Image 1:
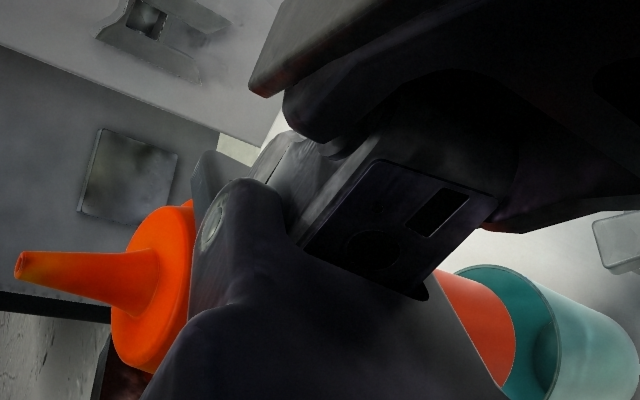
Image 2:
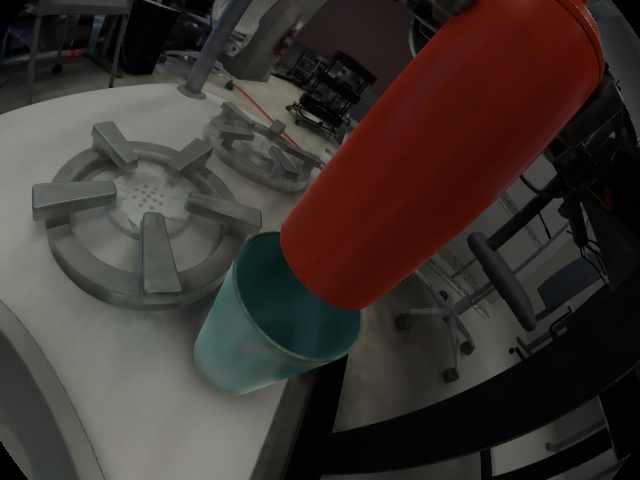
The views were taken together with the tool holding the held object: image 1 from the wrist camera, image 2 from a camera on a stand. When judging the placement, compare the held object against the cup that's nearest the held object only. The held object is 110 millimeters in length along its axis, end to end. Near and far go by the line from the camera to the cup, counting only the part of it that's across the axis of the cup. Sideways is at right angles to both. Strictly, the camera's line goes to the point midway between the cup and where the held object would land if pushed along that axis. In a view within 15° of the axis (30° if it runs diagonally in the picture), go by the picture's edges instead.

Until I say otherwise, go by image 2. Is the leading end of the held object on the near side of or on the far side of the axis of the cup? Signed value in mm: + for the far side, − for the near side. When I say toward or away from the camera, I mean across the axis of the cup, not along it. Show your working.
Image 2: leading end at (331, 258), cup at (305, 289)
Image 1: leading end at (459, 341), cup at (480, 344)
Let g be the gap along the axis, d the offset away from image 2's camera, and s the offset downward in image 2
s ≈ -1.2 mm
In image 2 it looks 11.3 mm out along the axis: 0.75 g + 0.66 d + 0.01 s = 11.3
In image 1 it looks 5.5 mm out along the axis: 0.53 g - 0.6 d + 0.59 s = 5.5
Solving: g = 13.6 mm, d = 1.7 mm
Final answer: 1.7
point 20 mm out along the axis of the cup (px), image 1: (438, 337)
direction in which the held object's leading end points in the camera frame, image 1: [0.74, 0.27, 0.62]
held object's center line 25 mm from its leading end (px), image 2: (392, 196)
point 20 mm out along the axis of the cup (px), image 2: (346, 249)
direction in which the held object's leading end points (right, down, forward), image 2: [-0.57, 0.63, 0.52]
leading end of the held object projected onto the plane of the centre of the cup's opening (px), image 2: (305, 284)
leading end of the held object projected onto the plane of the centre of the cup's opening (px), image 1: (486, 346)
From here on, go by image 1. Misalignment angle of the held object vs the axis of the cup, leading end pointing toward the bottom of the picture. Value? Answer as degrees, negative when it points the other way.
1
